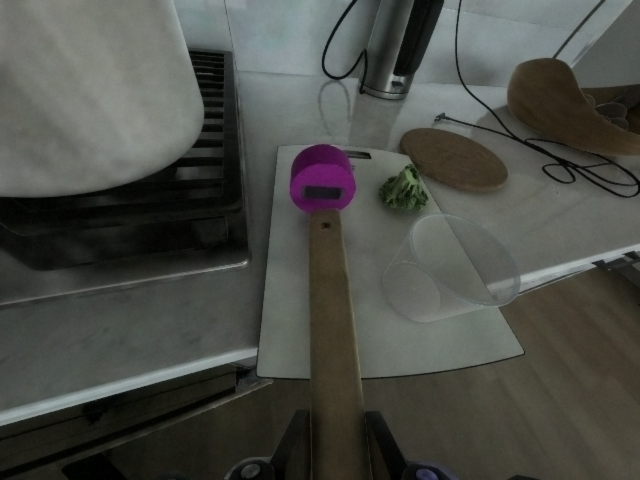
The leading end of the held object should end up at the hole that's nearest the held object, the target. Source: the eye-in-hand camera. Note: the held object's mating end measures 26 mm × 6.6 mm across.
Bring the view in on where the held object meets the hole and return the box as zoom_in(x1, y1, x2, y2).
zoom_in(240, 180, 400, 340)
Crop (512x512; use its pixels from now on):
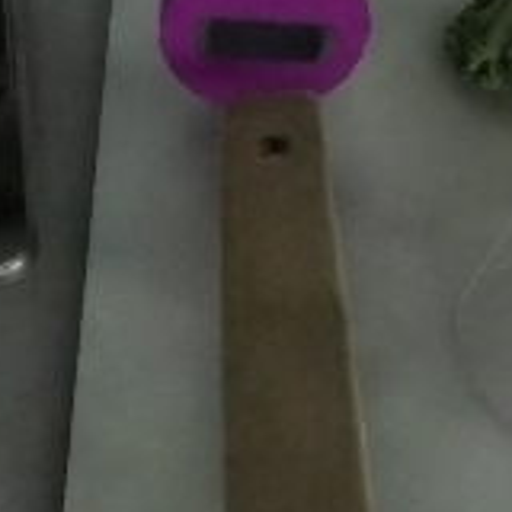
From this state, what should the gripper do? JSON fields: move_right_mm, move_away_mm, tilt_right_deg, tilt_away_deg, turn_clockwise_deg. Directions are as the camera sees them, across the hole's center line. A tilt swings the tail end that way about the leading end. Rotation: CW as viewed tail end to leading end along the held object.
{"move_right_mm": -0.4, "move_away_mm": -7.4, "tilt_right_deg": 0, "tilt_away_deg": 1, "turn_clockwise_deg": 13}
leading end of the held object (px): (270, 97)
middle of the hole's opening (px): (264, 41)
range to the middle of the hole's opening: 17.0 cm
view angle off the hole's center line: 41°
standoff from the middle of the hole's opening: 13.4 mm
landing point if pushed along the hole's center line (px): (267, 62)
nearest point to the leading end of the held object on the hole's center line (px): (267, 77)
